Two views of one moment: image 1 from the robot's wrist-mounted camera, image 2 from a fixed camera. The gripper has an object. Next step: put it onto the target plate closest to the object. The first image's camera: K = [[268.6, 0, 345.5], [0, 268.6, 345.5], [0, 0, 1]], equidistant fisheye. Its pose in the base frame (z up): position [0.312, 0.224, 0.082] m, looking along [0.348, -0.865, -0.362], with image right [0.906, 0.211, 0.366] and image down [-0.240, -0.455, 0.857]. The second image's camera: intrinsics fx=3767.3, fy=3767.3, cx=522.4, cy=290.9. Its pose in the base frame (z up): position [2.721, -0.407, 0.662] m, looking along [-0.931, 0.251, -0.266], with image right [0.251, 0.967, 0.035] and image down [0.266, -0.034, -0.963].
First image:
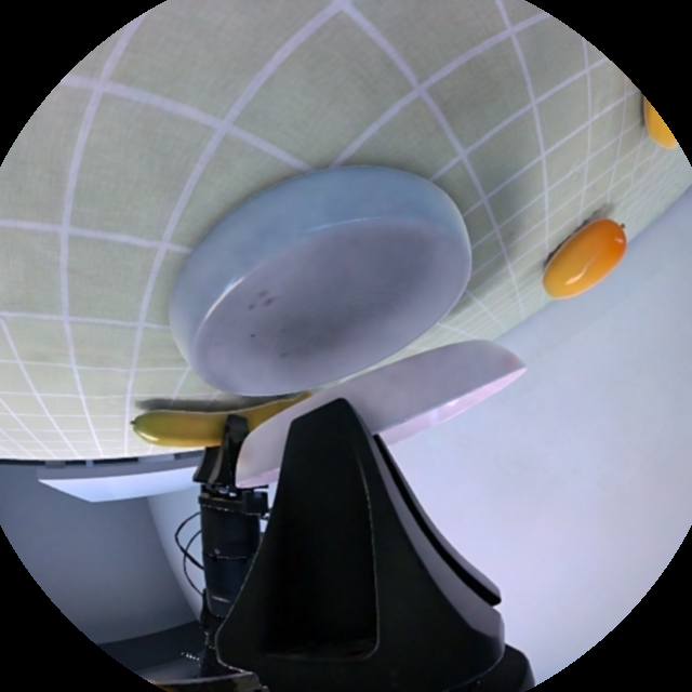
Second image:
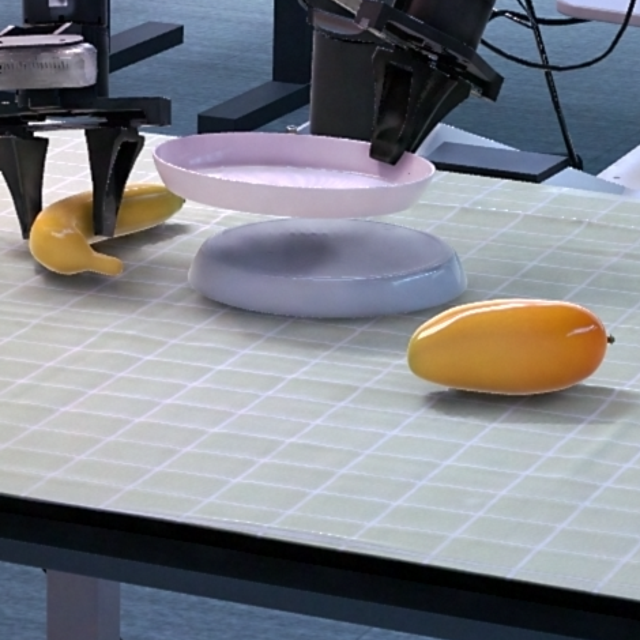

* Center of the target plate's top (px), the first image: (344, 339)
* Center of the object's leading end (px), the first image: (375, 410)
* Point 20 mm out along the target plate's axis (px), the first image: (357, 370)
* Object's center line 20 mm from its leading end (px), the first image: (386, 438)
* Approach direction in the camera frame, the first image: [-0.37, -0.86, 0.36]
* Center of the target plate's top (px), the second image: (328, 246)
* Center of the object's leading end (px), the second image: (292, 193)
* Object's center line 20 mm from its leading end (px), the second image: (294, 163)
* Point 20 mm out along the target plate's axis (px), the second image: (329, 217)
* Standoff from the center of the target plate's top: 40.3 mm
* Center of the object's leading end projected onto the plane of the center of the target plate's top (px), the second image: (290, 252)
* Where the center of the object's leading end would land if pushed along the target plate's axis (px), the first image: (351, 354)
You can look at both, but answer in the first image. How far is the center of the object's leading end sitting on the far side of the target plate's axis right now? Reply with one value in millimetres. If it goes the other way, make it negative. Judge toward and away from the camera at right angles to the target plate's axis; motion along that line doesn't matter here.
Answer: 29.8
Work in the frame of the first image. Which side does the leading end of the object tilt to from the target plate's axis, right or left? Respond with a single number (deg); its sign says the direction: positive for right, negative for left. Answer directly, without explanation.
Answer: 1
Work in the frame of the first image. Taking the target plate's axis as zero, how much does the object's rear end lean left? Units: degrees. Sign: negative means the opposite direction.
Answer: 1
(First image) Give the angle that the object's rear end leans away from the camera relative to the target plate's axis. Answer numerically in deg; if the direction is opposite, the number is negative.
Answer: -4
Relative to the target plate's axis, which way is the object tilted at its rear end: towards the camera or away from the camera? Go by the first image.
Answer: Towards
